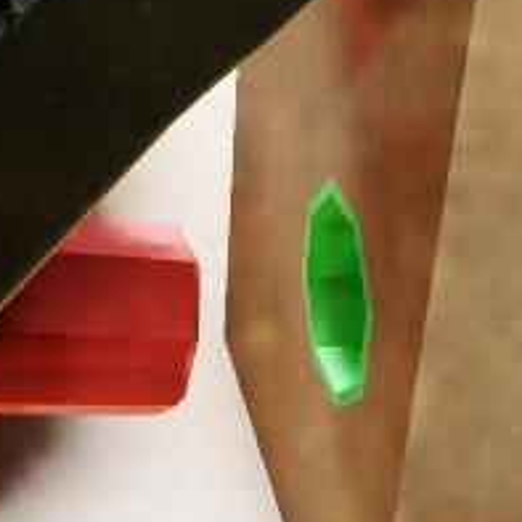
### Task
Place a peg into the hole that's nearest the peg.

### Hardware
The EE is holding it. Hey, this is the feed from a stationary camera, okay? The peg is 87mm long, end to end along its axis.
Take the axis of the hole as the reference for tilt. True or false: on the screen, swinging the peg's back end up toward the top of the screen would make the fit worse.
True

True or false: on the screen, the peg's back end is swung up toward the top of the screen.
True

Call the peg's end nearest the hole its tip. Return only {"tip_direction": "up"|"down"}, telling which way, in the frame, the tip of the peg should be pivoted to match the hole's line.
{"tip_direction": "up"}

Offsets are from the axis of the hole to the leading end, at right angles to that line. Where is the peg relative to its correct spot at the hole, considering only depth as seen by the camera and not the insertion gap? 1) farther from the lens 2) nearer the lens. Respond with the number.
2

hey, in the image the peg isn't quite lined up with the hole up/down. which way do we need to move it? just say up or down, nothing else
up

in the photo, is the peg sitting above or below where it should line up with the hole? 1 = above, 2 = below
2

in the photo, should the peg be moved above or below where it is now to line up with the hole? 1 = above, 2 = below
1

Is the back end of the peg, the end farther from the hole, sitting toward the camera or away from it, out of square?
Toward the camera
